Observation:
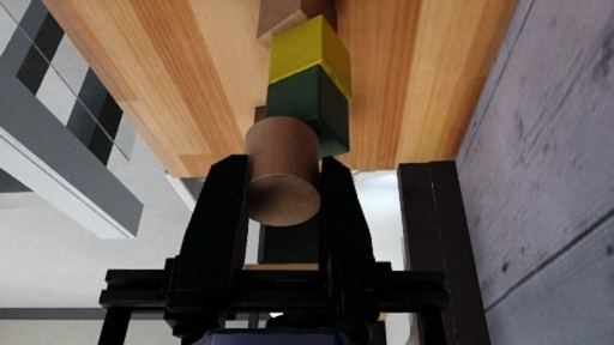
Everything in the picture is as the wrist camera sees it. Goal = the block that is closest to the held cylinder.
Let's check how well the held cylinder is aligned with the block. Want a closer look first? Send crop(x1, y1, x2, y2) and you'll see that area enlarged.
crop(150, 55, 440, 345)
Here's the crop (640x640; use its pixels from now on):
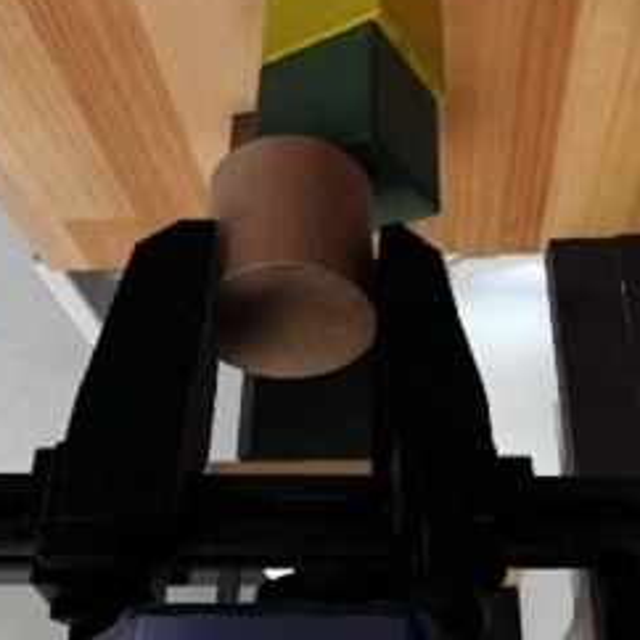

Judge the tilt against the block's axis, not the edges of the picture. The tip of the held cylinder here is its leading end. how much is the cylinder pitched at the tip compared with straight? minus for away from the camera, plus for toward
-12°

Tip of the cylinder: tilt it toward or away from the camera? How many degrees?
Toward, 12°

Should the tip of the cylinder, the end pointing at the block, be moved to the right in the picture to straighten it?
Yes

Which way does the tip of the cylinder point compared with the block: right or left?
Left

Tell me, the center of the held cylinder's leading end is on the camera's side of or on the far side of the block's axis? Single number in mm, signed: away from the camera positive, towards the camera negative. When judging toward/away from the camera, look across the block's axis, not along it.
-7.4

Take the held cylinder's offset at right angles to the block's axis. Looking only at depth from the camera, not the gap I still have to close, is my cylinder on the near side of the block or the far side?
It's on the near side.

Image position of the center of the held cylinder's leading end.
(289, 196)

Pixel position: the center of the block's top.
(347, 200)

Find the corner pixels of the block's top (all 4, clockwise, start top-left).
(243, 182), (372, 137), (444, 217), (326, 252)

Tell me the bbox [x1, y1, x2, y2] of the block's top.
[243, 137, 444, 252]

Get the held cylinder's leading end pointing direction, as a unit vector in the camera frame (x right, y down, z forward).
[-0.02, -0.74, 0.67]

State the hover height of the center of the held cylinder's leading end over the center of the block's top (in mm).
4.7 mm

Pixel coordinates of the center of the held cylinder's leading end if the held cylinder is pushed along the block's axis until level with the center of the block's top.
(291, 174)

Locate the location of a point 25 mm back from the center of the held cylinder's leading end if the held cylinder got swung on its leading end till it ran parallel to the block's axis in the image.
(282, 325)

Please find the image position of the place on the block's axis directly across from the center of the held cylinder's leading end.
(346, 222)
